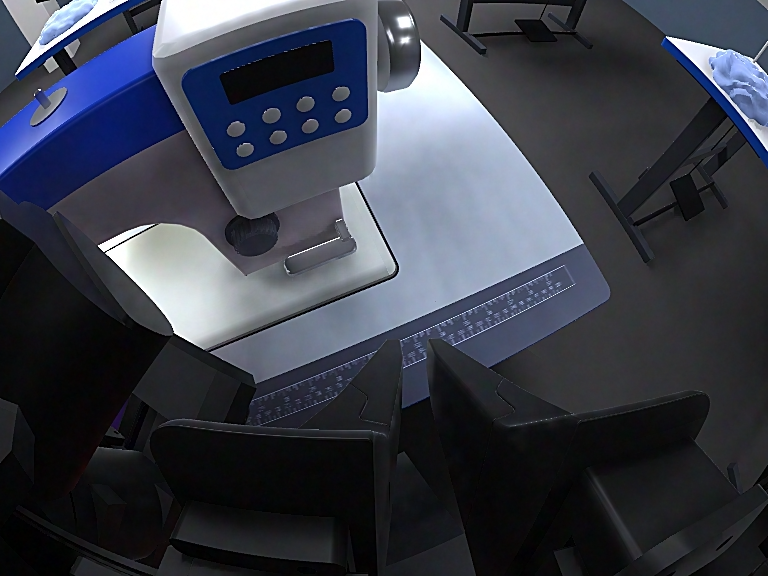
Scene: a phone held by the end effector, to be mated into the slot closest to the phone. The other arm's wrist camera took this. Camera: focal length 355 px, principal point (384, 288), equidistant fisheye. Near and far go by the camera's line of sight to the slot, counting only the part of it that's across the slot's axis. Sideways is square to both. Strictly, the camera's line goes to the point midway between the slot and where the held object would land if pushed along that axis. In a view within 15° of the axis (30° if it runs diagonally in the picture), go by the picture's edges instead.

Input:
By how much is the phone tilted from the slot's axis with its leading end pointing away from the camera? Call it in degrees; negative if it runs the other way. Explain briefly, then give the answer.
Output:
If it were straight, the phone would be seen about 57° from end-on
It's seen about 61° from end-on
Its back end leans 61 - 57 = 4° further from the camera, so its leading end points nearer to the camera
Answer: -4

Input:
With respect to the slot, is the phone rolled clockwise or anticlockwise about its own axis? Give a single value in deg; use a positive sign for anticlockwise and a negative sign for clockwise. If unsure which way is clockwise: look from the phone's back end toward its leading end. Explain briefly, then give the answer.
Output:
Across its leading end, its midline runs from (118, 469) to (144, 398)
Matched to the slot, that would run from (119, 469) to (144, 398)
So it's rolled about 2° clockwise
Answer: -2

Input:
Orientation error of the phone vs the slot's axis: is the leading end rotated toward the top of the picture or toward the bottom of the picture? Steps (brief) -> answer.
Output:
Leading end at (130, 435)
10 mm back along its center line: (139, 441)
If it were straight, that would be at (139, 441)
The difference has a component of 0.3 px toward the top of the picture
At about 1.19 px/mm, that's 0.3 / 1.19 = 0.3 mm
Its back end leans asin(0.3 / 10) = 2° that way, so its leading end points toward the bottom of the picture
Answer: Down
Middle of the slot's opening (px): (122, 439)
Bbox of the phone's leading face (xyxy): [114, 398, 148, 470]
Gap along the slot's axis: 2.7 mm
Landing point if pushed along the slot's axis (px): (128, 433)
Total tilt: 4°
